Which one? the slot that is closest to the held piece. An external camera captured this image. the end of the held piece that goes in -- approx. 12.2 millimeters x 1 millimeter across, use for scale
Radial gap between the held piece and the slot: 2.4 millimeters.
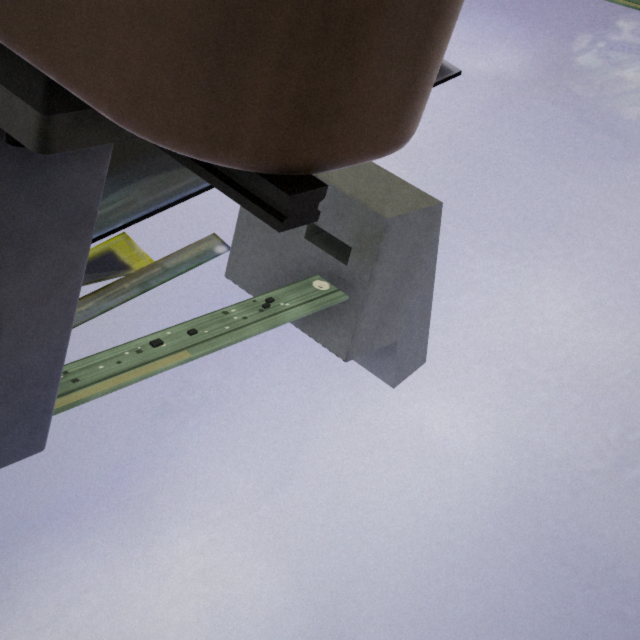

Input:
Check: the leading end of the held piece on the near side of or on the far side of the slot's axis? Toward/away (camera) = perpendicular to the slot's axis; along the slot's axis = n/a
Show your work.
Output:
Leading end at (332,286), slot at (327,242)
Gap along the axis ≈ 7.3 mm
Pushed straight in, it lands at (349,281)
Its miss has a component of 9.1 px to the near side
Scale that way ≈ 2.6 px/mm
Offset = 9.1 / 2.6 = 3.5 mm
Answer: near side
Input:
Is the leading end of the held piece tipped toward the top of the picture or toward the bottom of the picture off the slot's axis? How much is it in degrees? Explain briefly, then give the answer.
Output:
Leading end at (332,286)
50 mm back along its center line: (201,335)
If it were straight, that would be at (200,331)
The difference has a component of 4.8 px toward the bottom of the picture
At about 4.08 px/mm, that's 4.8 / 4.08 = 1.2 mm
Its tail end leans asin(1.2 / 50) = 1° that way, so its leading end points toward the top of the picture
Answer: up, 1°
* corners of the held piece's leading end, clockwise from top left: (317,274), (348,296), (347,299), (316,277)
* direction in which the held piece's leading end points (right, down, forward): [0.65, -0.26, 0.71]
